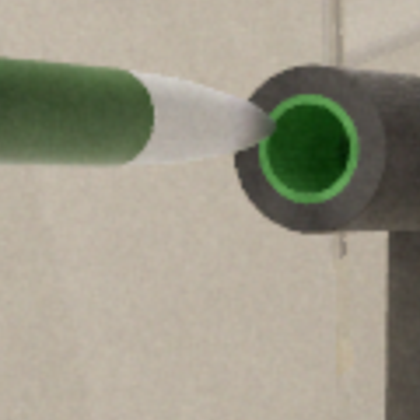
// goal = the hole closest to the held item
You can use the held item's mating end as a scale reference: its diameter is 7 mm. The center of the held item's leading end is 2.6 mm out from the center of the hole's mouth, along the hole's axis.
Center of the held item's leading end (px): [270, 126]
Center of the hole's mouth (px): [308, 148]
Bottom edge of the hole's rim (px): [306, 194]
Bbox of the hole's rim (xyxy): [267, 103, 349, 193]
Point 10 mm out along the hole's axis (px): [263, 147]
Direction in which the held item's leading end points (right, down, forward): [0.54, 0.06, 0.84]
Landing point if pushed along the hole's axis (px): [282, 127]

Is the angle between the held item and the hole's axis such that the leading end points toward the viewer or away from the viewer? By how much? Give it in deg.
0°

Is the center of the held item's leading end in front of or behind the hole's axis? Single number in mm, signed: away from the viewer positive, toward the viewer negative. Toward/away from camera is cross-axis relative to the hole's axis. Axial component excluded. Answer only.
2.9

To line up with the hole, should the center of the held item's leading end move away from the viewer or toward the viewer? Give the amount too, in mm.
Toward, 2.9 mm

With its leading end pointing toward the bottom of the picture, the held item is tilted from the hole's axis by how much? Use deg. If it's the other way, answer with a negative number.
0

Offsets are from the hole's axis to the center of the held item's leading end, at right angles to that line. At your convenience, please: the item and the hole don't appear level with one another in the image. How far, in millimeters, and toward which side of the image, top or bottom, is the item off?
Toward the top, 2.0 mm
